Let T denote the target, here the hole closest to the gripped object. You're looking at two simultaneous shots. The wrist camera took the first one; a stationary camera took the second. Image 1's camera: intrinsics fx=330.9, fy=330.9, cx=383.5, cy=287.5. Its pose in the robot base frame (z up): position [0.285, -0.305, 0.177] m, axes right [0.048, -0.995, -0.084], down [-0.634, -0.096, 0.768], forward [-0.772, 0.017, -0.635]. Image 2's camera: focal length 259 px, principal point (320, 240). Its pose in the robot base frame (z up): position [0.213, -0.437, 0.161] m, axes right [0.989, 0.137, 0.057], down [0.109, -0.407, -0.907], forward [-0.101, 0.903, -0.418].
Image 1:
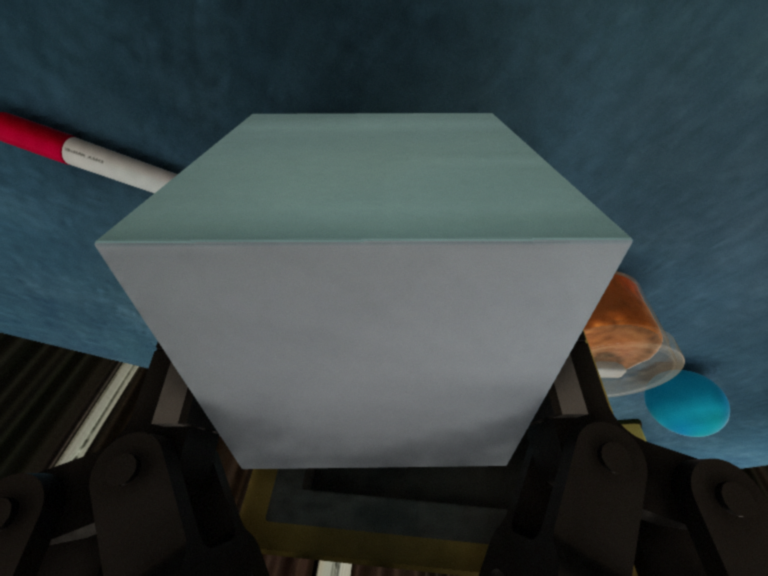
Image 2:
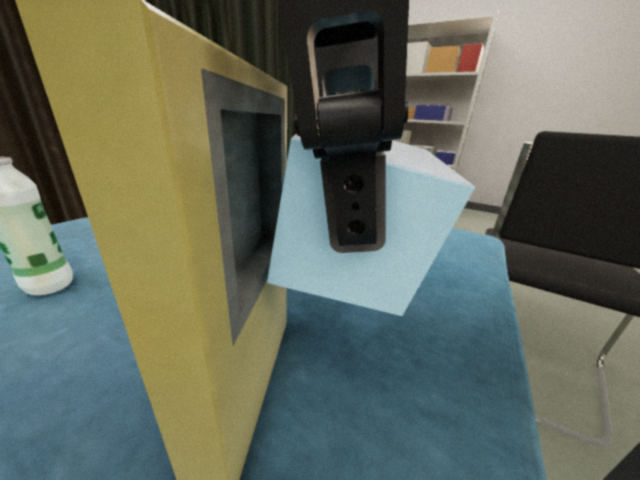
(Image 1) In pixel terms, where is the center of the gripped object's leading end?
(375, 361)
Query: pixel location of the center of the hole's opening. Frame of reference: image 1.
(428, 380)
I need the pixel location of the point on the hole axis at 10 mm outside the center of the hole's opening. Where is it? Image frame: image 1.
(431, 368)
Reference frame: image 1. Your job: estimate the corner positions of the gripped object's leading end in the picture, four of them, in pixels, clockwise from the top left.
(293, 295), (458, 294), (507, 466), (241, 470)
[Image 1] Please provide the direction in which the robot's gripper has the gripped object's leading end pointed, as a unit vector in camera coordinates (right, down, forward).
[0.00, 0.77, 0.64]
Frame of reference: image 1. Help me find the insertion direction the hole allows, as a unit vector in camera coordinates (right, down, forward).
[-0.01, 0.64, 0.77]
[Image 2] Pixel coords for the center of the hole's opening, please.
(263, 200)
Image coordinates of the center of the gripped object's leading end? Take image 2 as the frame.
(292, 193)
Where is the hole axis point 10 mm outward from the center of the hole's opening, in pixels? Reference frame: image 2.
(284, 202)
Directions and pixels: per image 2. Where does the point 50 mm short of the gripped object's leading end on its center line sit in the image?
(381, 216)
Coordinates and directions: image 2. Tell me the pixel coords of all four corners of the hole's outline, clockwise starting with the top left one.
(220, 108), (281, 115), (281, 239), (239, 315)
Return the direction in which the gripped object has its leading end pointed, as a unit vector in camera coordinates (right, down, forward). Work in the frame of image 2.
[-0.97, -0.25, -0.03]
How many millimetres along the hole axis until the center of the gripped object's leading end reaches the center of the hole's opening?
10.1 mm
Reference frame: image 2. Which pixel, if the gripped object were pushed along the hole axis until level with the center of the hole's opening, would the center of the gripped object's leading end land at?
(273, 192)
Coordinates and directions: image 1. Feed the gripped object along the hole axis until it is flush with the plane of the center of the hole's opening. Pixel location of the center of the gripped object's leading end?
(376, 374)
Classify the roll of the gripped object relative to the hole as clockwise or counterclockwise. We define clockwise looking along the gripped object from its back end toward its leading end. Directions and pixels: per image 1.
Counterclockwise
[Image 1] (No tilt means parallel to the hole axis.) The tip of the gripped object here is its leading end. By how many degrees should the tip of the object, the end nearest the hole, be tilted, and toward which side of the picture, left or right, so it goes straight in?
2° to the left
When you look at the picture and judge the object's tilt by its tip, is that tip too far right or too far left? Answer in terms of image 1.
The tip is too far right.
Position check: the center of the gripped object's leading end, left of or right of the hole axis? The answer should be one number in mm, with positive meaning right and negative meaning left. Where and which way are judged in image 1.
-19.1
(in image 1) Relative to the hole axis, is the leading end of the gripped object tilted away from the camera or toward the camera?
Toward
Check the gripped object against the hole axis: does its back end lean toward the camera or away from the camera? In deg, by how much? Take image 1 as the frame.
Away, 10°
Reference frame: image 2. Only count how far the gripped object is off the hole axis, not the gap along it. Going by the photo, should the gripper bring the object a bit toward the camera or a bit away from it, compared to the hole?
A bit toward the camera, 18.6 mm.
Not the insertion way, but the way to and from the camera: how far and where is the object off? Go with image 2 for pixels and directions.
18.6 mm too far from the camera
